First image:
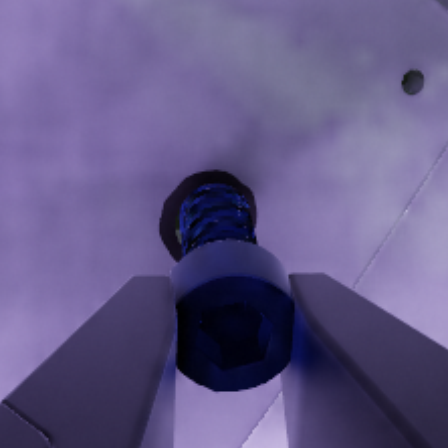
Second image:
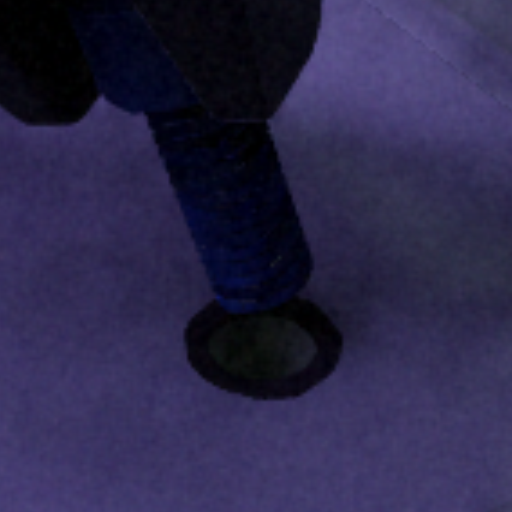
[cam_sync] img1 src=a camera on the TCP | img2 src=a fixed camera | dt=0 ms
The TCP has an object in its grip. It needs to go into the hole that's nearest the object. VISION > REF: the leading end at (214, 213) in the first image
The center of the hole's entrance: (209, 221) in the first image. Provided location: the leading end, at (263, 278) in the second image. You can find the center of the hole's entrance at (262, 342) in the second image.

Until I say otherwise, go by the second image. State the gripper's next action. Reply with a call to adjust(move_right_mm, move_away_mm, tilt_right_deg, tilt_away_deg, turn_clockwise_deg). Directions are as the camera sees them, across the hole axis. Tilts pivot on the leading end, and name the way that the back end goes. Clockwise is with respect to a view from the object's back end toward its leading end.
adjust(0.1, -2.7, 18, -1, 0)
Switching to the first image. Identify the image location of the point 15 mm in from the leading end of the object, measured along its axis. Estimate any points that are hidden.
(223, 272)
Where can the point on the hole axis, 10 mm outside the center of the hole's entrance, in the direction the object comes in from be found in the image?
(240, 249)
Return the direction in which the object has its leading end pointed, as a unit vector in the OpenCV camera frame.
[0.04, -0.36, 0.93]
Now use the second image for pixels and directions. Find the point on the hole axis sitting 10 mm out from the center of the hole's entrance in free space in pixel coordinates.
(266, 244)
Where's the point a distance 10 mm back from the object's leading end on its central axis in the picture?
(227, 177)
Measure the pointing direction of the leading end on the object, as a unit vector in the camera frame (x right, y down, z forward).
[0.30, 0.73, 0.61]
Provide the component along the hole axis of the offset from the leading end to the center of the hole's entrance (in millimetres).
4
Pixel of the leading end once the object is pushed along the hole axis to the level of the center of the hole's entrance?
(262, 319)
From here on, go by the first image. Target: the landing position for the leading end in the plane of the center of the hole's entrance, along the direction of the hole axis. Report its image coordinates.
(201, 202)
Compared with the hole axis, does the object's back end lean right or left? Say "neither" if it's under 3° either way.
Left
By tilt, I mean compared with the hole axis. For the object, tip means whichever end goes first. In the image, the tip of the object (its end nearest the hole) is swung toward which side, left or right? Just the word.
right
